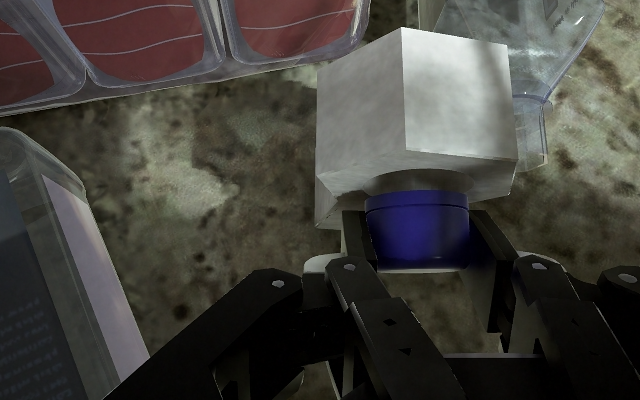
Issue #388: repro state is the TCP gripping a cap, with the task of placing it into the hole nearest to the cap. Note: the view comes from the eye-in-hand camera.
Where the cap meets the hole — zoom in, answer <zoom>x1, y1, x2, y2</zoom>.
<zoom>330, 130, 520, 320</zoom>
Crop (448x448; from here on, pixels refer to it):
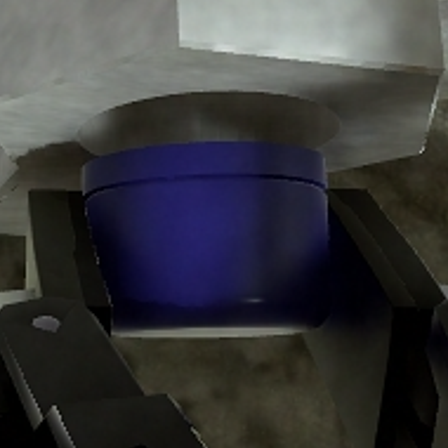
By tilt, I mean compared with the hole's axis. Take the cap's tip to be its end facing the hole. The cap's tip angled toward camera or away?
toward
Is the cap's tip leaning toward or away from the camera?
It's leaning toward the camera.
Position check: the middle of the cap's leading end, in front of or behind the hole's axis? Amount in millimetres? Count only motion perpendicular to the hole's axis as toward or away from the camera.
behind, 4.3 mm
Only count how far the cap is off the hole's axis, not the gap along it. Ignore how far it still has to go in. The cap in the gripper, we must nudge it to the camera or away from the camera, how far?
To the camera, 4.3 mm.
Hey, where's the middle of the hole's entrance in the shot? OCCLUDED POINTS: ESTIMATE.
(206, 133)
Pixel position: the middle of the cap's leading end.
(201, 166)
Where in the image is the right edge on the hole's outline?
(340, 127)
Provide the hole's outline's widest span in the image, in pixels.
262 px
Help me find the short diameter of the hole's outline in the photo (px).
78 px
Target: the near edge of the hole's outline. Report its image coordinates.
(205, 91)
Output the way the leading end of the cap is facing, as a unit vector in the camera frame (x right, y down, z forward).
[-0.01, -0.98, 0.19]
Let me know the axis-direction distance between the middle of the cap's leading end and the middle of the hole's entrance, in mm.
3.1 mm
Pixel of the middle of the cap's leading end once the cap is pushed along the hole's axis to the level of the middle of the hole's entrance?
(200, 143)
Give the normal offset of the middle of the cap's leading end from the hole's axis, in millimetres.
4.4 mm
